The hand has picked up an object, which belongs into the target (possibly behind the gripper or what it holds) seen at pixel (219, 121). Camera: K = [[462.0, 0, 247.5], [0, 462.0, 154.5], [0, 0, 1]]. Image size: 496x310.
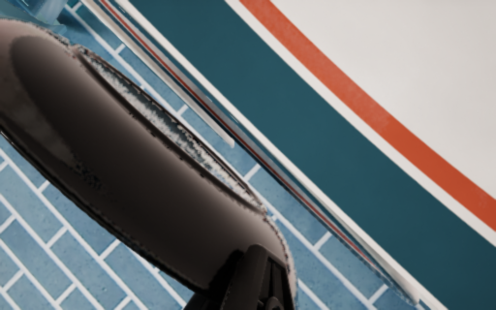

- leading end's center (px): (177, 128)
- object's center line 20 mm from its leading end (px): (141, 169)
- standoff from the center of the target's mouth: 13 mm
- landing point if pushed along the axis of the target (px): (201, 103)
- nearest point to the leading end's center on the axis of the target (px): (195, 145)

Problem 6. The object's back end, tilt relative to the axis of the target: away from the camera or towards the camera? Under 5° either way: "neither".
neither

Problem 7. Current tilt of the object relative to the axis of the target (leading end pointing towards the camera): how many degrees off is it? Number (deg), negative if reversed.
1

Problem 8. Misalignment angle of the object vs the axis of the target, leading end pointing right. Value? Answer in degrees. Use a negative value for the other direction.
-3

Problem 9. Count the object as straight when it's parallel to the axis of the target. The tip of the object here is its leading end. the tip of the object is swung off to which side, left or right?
left

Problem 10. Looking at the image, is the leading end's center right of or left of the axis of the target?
left

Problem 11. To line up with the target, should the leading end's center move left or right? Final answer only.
right
